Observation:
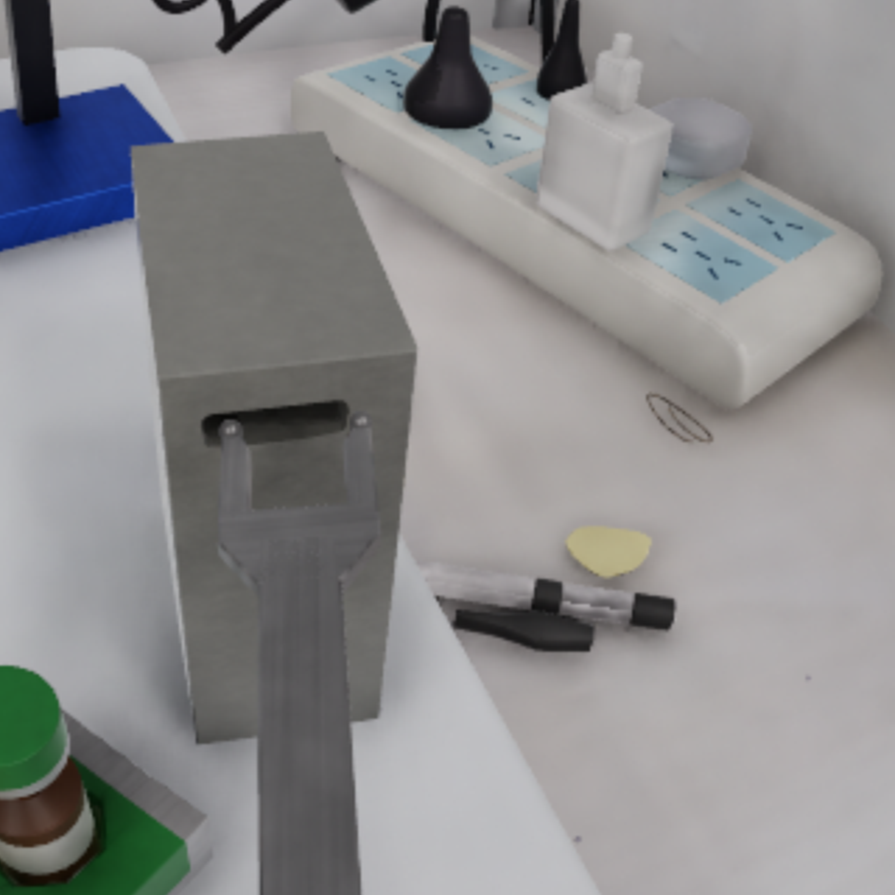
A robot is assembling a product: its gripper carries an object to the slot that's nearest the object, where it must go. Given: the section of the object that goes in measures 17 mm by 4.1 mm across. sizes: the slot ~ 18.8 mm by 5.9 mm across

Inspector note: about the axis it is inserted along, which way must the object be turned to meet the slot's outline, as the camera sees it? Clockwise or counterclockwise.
clockwise
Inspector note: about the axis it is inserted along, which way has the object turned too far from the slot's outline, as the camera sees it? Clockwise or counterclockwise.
counterclockwise
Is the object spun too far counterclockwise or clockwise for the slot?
Counterclockwise
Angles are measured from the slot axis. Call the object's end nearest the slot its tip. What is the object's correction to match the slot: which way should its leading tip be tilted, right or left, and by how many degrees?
Left, 9 degrees
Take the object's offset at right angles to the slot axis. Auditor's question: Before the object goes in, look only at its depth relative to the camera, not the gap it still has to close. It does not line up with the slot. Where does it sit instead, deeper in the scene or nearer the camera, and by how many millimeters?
Nearer the camera, 10.4 mm
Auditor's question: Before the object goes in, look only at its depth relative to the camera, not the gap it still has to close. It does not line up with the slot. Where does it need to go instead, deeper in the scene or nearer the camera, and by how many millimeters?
Deeper in the scene, 10.4 mm
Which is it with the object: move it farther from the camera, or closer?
Move it farther from the camera, 10.4 mm.
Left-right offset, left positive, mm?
-2.4 mm
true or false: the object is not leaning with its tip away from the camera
false
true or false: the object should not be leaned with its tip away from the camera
true
